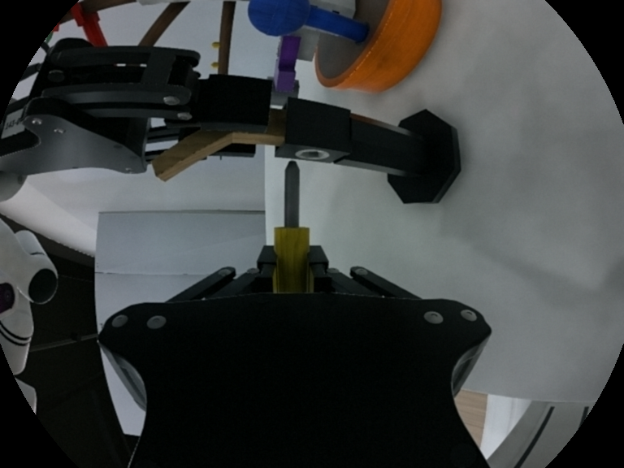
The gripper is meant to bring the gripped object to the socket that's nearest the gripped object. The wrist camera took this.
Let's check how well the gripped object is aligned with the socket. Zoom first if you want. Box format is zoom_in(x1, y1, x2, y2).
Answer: zoom_in(240, 130, 340, 230)
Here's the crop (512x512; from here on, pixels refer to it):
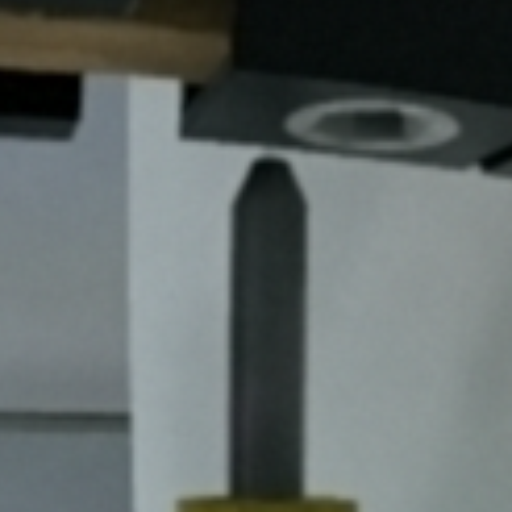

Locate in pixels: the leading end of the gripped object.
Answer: (270, 158)

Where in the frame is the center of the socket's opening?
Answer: (372, 127)

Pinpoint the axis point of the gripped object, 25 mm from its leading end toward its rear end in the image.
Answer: (266, 459)

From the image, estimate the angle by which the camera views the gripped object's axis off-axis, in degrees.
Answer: 76°

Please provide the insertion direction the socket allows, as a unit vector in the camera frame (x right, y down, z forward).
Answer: [0.03, -1.00, -0.06]

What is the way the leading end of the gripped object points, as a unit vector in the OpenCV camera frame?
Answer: [0.01, -1.00, -0.08]

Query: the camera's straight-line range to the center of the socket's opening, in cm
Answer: 9.6 cm

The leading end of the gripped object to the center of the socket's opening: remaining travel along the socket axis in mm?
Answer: 2 mm

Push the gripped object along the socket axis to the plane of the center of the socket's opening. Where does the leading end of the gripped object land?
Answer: (271, 134)

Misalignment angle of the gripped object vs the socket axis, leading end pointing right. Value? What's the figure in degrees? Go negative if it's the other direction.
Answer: -1

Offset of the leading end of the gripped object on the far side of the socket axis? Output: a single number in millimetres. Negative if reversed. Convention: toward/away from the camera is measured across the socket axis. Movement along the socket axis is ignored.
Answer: 3

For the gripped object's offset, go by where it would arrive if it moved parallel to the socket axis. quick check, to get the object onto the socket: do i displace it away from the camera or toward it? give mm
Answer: toward the camera, 3 mm

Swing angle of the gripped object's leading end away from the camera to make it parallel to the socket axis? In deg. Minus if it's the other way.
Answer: 1

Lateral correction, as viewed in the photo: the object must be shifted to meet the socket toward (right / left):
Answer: Right

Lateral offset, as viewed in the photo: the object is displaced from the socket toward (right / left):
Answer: Left
